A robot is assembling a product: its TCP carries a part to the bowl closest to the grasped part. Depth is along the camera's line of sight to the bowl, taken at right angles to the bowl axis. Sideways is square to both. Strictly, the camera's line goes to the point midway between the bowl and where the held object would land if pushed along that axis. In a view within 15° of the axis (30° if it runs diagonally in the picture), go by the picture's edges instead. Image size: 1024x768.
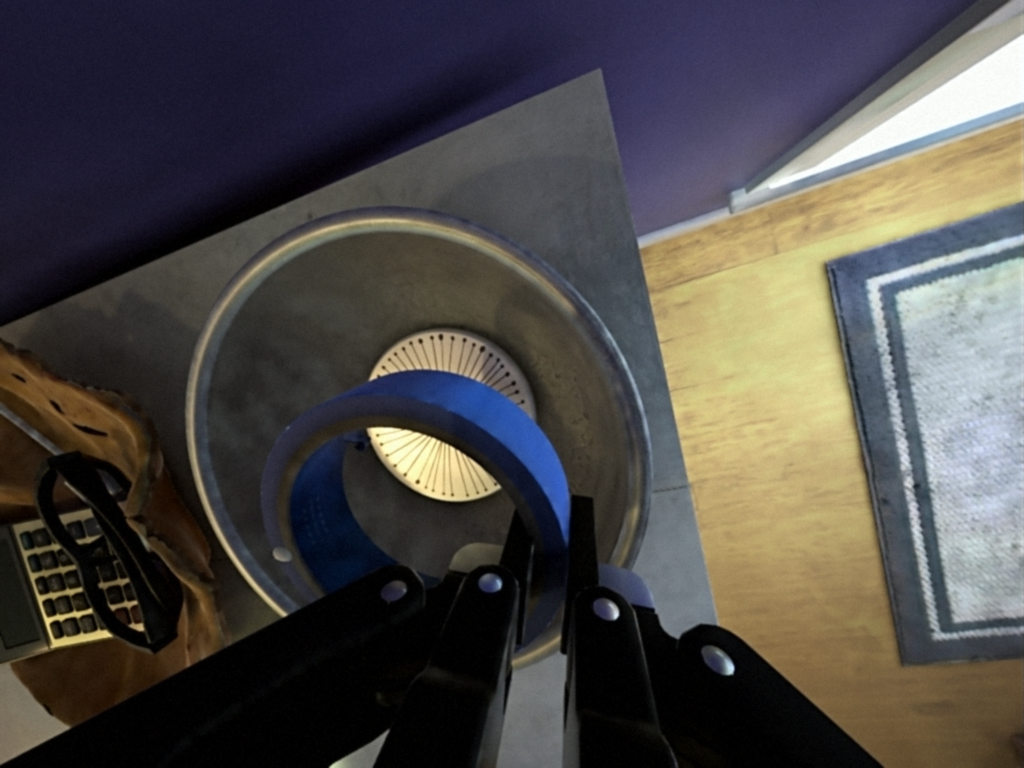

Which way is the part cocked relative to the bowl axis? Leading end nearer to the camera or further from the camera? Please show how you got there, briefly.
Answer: Leading end at (437, 495)
20 mm back along its center line: (411, 535)
If it were straight, that would be at (411, 529)
The difference has a component of 4.5 px further from the camera
At about 2.78 px/mm, that's 4.5 / 2.78 = 1.6 mm
Its back end leans asin(1.6 / 20) = 5° that way, so its leading end points nearer to the camera
So: nearer

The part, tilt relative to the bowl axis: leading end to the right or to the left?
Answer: left
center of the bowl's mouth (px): (389, 474)
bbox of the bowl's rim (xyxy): [194, 224, 636, 672]
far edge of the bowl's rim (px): (271, 598)
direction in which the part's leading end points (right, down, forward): [0.18, -0.28, 0.94]
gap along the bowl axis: 9.1 mm
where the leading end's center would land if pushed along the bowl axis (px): (446, 484)
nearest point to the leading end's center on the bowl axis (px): (376, 485)
